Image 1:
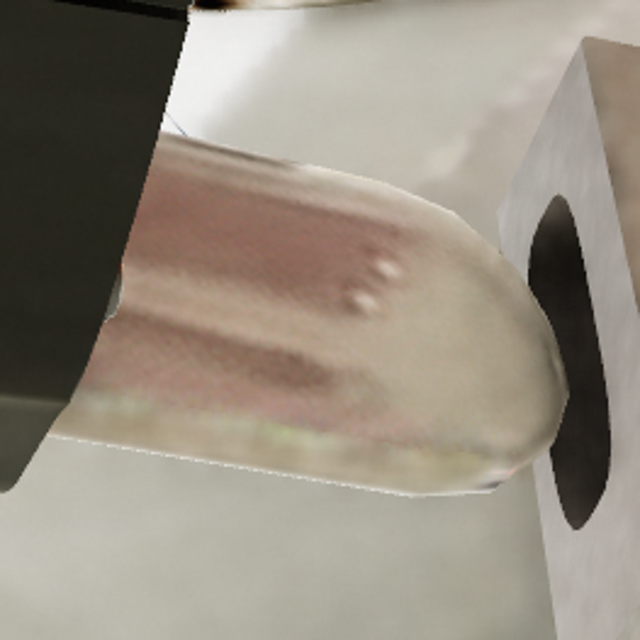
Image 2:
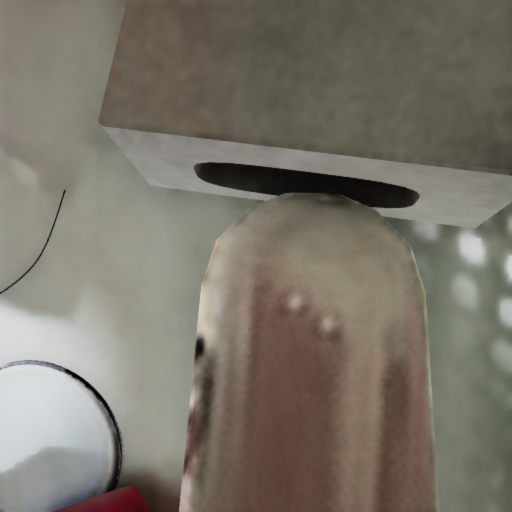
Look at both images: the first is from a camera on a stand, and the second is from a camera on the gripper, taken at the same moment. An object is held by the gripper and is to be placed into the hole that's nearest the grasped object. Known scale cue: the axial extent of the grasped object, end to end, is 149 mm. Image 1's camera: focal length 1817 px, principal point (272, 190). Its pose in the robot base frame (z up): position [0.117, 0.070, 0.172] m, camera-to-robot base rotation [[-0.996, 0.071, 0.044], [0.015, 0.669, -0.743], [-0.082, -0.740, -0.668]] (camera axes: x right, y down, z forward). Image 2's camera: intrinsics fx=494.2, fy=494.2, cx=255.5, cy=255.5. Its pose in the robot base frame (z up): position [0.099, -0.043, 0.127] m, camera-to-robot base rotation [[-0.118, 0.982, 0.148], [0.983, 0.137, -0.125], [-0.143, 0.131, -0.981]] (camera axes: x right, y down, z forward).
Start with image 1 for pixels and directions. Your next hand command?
Tilt the object's tail end 10.6 deg away from the viewer, pivoting on its leading end. Move the object 1.4 mm away from the viewer. Then push it straight in.
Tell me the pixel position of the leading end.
(551, 362)
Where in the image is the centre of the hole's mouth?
(565, 352)
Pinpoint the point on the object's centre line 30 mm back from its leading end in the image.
(258, 302)
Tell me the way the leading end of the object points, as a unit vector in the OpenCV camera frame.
[0.91, 0.21, 0.36]
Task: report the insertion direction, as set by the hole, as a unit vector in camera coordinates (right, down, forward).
[0.97, 0.18, 0.18]
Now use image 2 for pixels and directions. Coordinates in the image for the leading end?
(312, 197)
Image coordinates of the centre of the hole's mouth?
(303, 186)
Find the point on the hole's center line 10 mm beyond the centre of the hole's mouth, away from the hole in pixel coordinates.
(294, 244)
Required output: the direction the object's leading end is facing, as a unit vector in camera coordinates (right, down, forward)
[0.06, -0.94, 0.34]
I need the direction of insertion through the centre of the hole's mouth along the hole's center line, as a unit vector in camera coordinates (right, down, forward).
[0.16, -0.97, 0.19]
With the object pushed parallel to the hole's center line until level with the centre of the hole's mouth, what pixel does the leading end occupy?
(314, 187)
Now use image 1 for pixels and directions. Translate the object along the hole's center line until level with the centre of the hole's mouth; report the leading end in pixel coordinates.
(569, 365)
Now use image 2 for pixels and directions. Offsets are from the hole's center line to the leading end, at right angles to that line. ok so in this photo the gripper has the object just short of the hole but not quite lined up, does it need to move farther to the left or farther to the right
farther to the left
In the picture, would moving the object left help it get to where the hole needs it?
Yes
